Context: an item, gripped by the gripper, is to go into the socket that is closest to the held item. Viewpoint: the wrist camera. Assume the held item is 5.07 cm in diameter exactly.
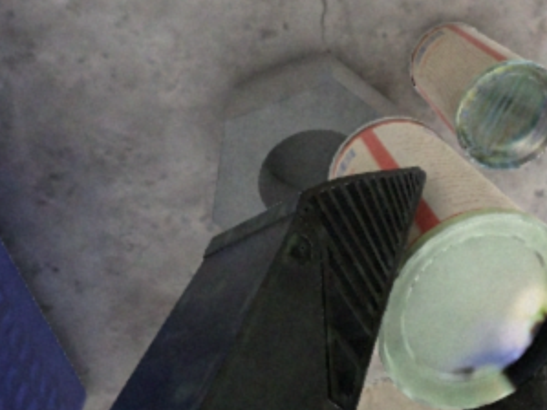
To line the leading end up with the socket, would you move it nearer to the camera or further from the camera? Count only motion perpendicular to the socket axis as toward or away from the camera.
further
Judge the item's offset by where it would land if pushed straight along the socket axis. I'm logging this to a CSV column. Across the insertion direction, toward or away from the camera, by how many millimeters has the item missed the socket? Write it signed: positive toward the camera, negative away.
15
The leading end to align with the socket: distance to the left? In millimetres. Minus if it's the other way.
+31
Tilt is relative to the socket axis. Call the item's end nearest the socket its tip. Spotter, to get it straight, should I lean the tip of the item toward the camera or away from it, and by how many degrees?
Toward the camera, 5.8°
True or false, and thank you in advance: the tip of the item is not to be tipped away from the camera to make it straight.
True
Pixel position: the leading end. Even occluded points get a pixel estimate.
(392, 178)
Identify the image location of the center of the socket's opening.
(316, 180)
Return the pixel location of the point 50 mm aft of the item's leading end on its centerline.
(432, 237)
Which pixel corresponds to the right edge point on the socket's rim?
(371, 165)
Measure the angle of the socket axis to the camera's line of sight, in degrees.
28.3 degrees
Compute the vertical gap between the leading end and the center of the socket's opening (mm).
44 mm
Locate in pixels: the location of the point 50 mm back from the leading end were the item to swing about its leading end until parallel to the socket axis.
(424, 255)
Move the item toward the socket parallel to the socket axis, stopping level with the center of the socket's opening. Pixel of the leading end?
(374, 134)
